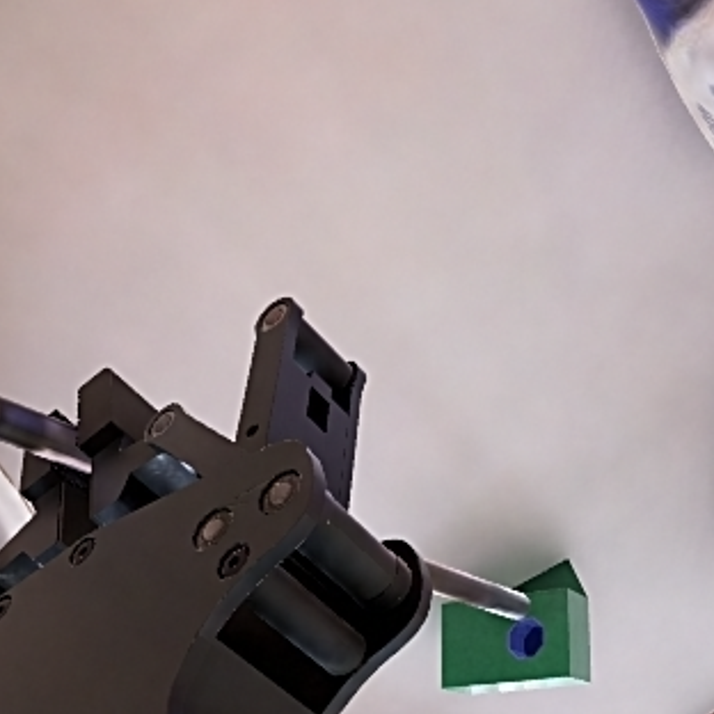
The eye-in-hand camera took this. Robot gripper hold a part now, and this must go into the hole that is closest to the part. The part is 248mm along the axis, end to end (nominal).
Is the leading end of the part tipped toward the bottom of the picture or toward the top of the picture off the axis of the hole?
up

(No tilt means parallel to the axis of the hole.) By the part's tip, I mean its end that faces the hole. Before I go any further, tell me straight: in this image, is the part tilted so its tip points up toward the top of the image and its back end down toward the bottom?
Yes

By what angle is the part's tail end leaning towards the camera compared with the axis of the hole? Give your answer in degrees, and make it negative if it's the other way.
0

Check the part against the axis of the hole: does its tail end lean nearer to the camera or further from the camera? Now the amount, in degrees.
0°

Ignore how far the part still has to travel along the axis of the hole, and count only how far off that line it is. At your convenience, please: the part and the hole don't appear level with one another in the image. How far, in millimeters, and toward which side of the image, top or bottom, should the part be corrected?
Toward the bottom, 9 mm

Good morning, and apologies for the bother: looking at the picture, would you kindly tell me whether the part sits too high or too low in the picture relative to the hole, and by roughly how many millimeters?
Too high, by 9 mm
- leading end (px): x=519, y=606
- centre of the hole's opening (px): x=526, y=638
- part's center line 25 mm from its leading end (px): x=494, y=598
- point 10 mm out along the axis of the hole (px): x=516, y=635
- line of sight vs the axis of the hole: 19°
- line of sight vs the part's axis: 20°
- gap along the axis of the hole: 15 mm
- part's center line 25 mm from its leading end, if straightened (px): x=494, y=595
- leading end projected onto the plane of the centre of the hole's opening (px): x=534, y=612
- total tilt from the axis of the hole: 2°
